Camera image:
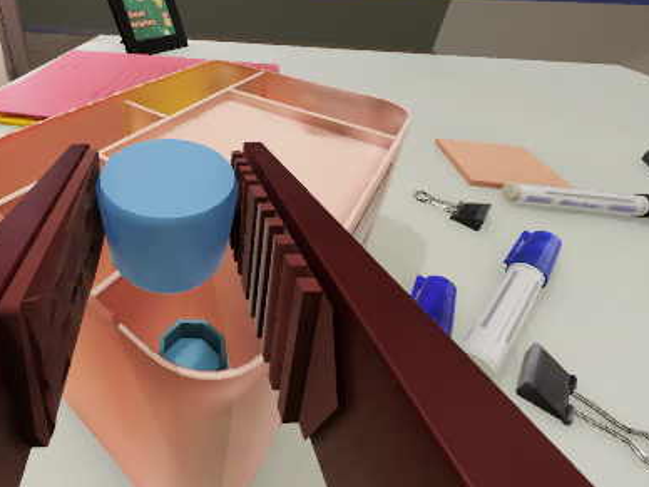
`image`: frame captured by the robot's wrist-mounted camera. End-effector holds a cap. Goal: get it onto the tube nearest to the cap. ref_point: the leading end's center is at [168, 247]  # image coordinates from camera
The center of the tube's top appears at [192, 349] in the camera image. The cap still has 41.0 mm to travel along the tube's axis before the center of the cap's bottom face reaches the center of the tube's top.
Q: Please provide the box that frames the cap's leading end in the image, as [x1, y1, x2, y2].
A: [111, 210, 224, 297]

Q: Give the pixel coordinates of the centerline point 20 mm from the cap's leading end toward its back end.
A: [167, 176]

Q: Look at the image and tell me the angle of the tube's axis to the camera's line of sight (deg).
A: 30.1°

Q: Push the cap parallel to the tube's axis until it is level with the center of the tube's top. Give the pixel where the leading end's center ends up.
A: [168, 351]

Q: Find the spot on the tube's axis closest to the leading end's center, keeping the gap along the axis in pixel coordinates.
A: [199, 246]
